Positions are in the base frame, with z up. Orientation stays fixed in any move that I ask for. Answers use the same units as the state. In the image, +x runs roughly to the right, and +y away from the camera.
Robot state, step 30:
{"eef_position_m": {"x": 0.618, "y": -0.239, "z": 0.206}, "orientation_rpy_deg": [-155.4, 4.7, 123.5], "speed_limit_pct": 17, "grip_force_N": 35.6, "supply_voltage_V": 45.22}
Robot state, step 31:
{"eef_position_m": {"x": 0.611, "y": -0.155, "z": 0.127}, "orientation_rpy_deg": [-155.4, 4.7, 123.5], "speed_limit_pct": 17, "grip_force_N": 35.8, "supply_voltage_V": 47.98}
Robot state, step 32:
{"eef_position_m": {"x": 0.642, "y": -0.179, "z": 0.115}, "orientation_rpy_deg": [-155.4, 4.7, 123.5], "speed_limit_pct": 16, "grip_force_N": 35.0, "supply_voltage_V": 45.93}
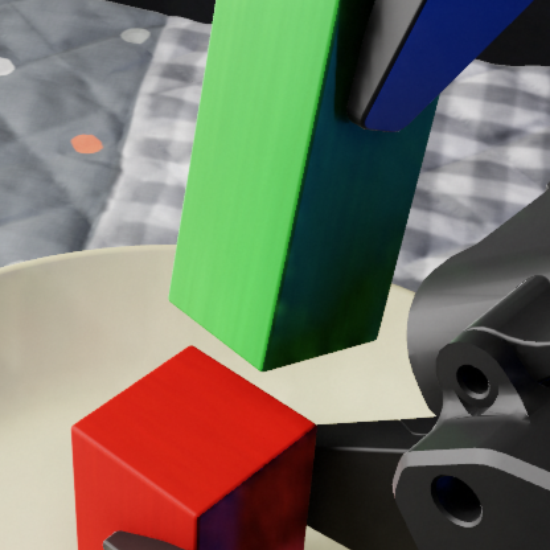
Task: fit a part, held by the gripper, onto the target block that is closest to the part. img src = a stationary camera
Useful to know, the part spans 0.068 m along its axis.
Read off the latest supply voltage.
45.93 V
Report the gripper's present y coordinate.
-0.179
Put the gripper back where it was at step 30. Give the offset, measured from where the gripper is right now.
{"x": -0.024, "y": -0.060, "z": 0.091}
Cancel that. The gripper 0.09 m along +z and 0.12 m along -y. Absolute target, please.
{"x": 0.642, "y": -0.299, "z": 0.205}
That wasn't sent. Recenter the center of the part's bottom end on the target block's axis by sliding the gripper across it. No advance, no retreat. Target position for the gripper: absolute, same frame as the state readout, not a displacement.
{"x": 0.627, "y": -0.194, "z": 0.115}
